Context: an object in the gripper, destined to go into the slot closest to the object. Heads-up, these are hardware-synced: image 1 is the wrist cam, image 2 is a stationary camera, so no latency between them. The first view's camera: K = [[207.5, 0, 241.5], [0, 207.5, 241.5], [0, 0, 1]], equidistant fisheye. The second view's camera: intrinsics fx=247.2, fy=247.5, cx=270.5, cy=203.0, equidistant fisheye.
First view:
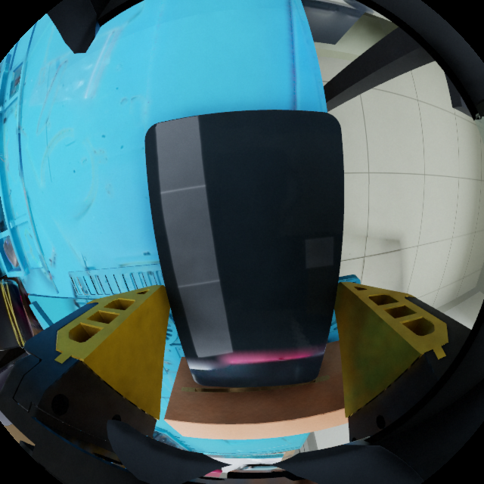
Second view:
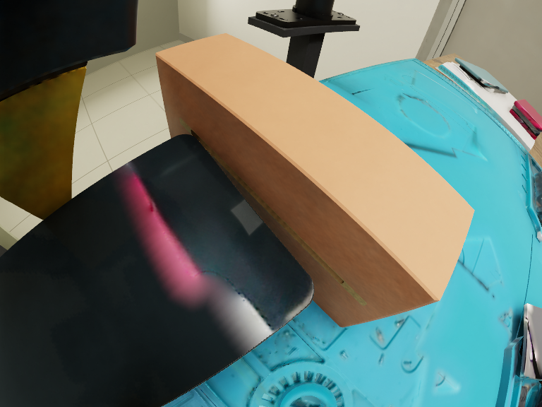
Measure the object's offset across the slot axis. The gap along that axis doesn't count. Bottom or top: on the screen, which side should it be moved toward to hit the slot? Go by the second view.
bottom

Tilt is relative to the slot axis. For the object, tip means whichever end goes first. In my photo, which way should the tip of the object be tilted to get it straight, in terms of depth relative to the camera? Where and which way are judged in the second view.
Away from the camera

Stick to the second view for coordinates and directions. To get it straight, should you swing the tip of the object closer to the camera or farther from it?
farther

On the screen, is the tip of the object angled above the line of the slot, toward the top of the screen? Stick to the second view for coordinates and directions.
No
